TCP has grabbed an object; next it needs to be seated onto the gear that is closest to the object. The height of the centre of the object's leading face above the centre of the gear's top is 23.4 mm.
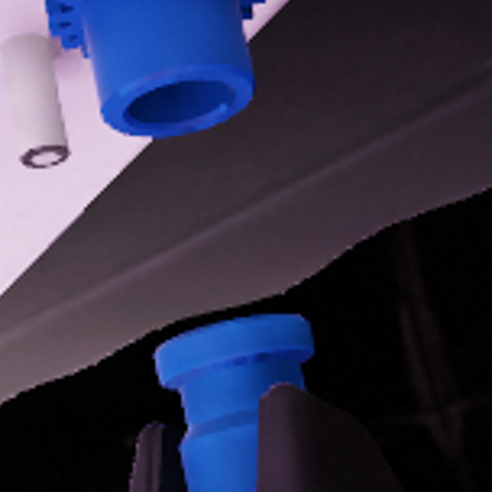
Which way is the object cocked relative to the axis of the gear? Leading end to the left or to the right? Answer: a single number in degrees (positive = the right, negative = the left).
0
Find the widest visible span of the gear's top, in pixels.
159 px
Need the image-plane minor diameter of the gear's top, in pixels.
64 px
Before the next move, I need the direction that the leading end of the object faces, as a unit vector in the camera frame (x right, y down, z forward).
[-0.21, -0.97, 0.14]
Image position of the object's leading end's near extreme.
[227, 319]
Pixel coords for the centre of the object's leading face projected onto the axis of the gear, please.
[229, 339]
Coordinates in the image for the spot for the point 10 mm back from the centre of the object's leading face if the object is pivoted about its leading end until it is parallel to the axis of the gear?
[253, 441]
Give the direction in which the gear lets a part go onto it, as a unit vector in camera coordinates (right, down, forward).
[-0.20, -0.97, 0.16]
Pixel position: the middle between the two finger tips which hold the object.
[259, 422]
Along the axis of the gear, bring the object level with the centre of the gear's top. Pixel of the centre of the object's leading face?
[181, 98]
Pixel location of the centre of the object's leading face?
[230, 335]
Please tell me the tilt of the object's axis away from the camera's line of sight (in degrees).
79°
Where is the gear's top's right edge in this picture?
[258, 89]
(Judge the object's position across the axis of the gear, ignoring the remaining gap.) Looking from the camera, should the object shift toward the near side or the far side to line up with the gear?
Far side
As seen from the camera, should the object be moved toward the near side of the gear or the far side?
far
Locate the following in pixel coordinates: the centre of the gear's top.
[180, 106]
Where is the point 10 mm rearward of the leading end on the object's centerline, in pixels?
[253, 441]
